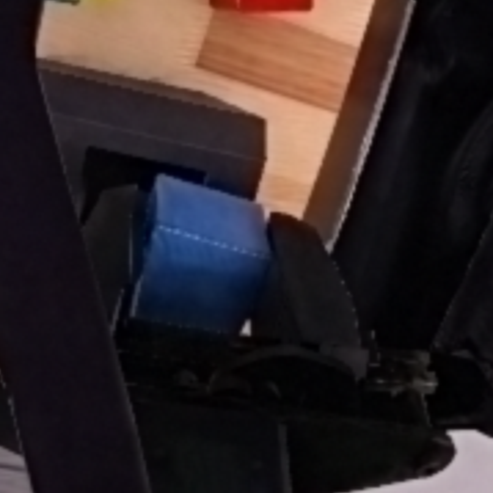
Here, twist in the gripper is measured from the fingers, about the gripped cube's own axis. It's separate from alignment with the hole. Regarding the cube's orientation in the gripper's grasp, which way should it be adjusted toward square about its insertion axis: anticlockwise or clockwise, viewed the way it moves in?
Anticlockwise
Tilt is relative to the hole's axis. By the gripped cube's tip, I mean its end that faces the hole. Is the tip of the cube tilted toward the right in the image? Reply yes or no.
no
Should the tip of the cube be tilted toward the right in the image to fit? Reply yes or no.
yes
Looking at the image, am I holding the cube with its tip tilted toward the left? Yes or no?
Yes
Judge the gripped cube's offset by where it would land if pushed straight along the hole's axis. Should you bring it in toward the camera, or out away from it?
Out away from it
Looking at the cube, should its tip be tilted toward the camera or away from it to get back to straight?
toward
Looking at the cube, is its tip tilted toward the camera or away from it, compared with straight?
away
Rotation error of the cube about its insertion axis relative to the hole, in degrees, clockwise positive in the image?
+8
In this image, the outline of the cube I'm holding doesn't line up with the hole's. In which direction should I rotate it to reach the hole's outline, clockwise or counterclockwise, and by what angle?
Counterclockwise, 8°.
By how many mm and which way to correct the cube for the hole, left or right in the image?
16.4 mm left
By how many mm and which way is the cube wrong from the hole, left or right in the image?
16.4 mm right
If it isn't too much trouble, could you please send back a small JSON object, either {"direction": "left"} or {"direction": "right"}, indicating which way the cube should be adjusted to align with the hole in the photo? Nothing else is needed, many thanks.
{"direction": "left"}
